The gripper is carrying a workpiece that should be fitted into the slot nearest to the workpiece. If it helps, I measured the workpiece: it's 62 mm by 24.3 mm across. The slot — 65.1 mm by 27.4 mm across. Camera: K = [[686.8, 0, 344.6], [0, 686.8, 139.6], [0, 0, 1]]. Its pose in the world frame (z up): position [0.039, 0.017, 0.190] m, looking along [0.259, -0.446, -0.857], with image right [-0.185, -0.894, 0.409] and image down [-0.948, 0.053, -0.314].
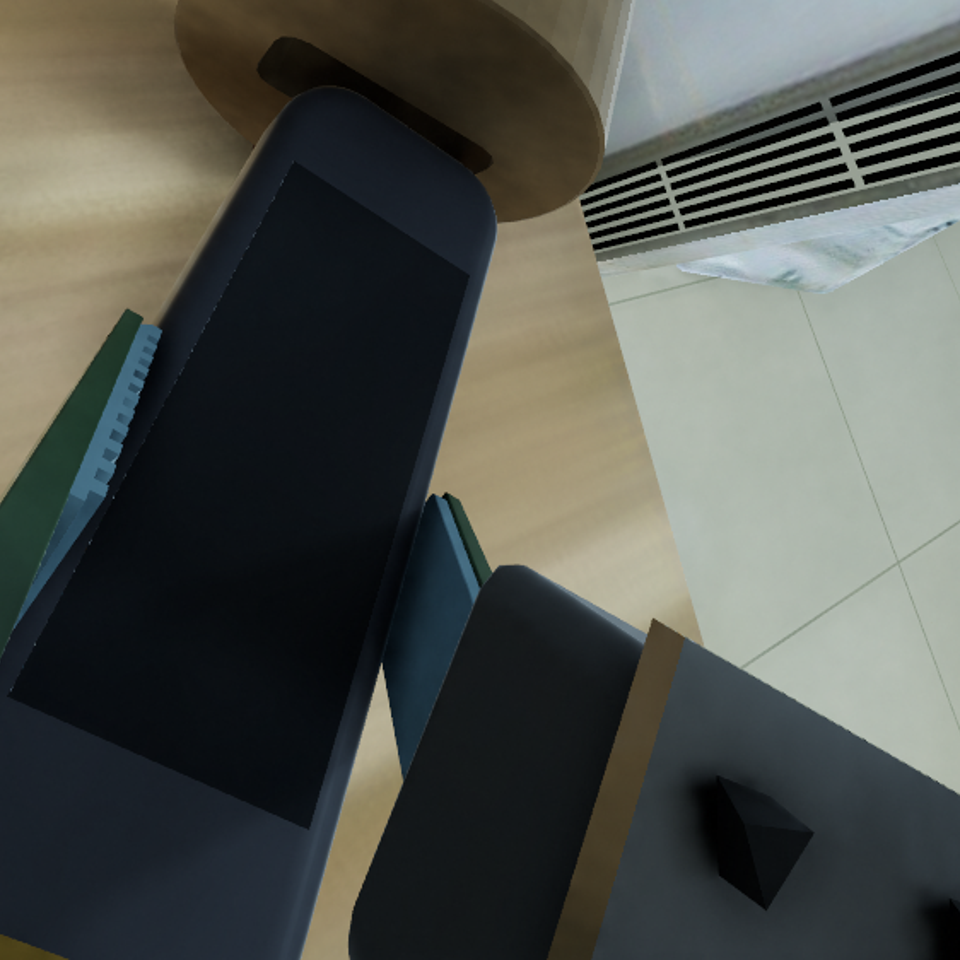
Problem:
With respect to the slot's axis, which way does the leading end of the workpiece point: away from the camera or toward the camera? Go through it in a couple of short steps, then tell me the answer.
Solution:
If it were straight, the workpiece would be seen about 61° from end-on
It's seen about 52° from end-on
Its back end leans 61 - 52 = 9° toward the camera, so its leading end points away from the camera
Final answer: Away
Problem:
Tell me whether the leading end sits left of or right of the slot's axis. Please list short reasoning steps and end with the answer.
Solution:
Leading end at (397, 144), slot at (374, 116)
Gap along the axis ≈ 4.3 mm
Pushed straight in, it lands at (402, 130)
Its miss has a component of 31.6 px right
Scale that way ≈ 3.81 px/mm
Offset = 31.6 / 3.81 = 8.3 mm
Final answer: Right
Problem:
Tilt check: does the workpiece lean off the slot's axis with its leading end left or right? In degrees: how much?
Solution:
Right, 2°
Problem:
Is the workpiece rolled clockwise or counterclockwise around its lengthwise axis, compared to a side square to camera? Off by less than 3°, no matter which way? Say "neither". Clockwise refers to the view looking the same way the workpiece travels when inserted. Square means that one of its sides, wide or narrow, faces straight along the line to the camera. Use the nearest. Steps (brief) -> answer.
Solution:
Across its leading end, its midline runs from (329, 98) to (462, 188)
Square to the camera, that would run from (321, 112) to (474, 176)
So it's rolled about 18° clockwise
Final answer: Clockwise
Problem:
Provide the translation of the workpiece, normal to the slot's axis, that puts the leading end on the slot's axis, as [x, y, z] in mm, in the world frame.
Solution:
[4.7, 7.0, -0.9]
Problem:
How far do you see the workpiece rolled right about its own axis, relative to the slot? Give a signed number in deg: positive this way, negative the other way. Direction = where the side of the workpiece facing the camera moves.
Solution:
0
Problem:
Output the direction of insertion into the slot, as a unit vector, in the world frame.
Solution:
[0.83, -0.56, 0.00]
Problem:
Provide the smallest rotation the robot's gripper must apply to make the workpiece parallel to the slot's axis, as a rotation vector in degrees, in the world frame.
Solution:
[-4, -7, 5]
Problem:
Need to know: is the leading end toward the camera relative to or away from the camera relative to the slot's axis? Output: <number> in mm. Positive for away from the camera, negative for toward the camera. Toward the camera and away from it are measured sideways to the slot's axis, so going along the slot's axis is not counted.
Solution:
1.8
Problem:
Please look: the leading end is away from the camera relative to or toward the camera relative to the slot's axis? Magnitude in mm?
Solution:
Away, 1.8 mm
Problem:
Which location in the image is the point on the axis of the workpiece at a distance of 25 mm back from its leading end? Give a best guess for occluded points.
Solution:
(365, 220)
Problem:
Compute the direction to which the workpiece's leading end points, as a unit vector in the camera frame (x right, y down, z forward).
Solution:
[0.35, -0.72, 0.60]
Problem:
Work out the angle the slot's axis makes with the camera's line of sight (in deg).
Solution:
60°
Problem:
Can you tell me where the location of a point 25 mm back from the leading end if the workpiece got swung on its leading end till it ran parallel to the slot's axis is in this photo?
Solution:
(365, 228)
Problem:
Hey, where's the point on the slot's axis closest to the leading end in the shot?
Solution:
(368, 129)
